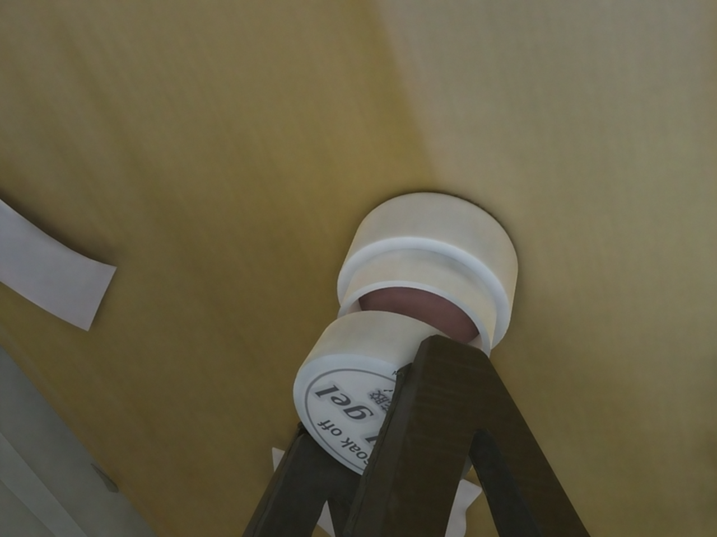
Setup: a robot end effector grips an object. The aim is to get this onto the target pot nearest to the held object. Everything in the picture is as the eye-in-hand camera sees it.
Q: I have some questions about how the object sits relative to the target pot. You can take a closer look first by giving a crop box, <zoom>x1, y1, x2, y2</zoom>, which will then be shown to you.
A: <zoom>280, 160, 610, 490</zoom>
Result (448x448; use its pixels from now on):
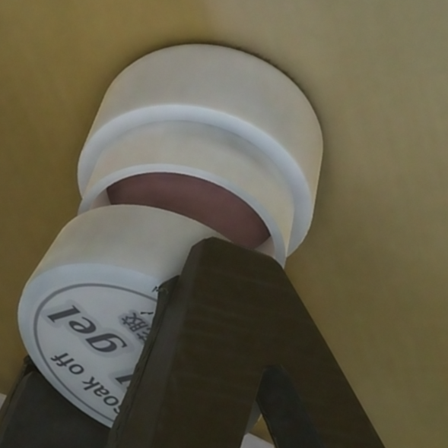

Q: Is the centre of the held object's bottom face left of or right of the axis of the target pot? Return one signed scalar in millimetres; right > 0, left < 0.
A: +0.6

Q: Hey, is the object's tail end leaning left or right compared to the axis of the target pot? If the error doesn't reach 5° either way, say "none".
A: left

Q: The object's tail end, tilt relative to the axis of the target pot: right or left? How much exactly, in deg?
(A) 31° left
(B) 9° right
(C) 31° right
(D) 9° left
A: D

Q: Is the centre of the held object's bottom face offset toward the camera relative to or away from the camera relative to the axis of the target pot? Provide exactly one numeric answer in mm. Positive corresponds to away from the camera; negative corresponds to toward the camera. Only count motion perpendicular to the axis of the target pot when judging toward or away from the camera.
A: +2.4

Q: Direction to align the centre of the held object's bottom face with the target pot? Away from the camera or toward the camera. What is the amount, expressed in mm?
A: toward, 2.4 mm
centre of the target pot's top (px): x=178, y=243
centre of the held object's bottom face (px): x=166, y=301
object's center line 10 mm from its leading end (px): x=138, y=357
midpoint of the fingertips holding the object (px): x=141, y=323
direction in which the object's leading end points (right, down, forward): [0.40, -0.60, 0.69]
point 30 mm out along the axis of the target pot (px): x=126, y=427
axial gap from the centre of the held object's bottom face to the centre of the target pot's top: 8.3 mm
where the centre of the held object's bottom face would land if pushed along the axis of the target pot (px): x=179, y=256
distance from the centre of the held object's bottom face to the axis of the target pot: 2.5 mm
